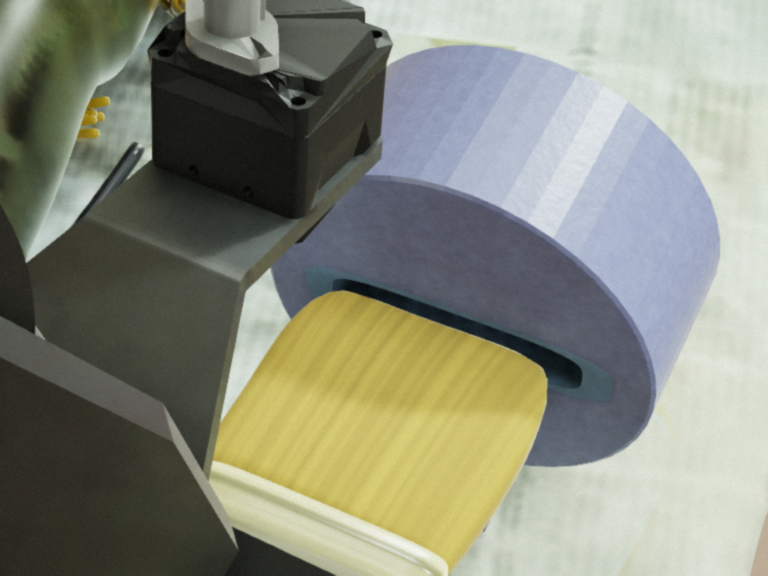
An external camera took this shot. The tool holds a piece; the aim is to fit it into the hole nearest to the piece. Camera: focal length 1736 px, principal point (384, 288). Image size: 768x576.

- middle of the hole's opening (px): (454, 332)

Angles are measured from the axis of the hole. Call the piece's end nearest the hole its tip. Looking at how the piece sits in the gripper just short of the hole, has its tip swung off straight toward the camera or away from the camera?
Its tip has swung 7° away from the camera.

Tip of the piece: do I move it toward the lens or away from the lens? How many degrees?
Toward the lens, 7°
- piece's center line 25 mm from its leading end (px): (394, 402)

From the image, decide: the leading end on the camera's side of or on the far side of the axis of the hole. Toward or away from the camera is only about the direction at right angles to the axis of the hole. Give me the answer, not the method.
camera's side

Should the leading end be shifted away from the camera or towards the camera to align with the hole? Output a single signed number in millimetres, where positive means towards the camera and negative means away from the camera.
-4.8
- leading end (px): (444, 327)

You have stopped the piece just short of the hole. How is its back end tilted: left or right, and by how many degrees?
Left, 3°
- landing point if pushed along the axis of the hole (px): (450, 316)
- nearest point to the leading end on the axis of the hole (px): (448, 343)
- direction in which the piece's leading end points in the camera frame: [0.44, -0.62, 0.65]
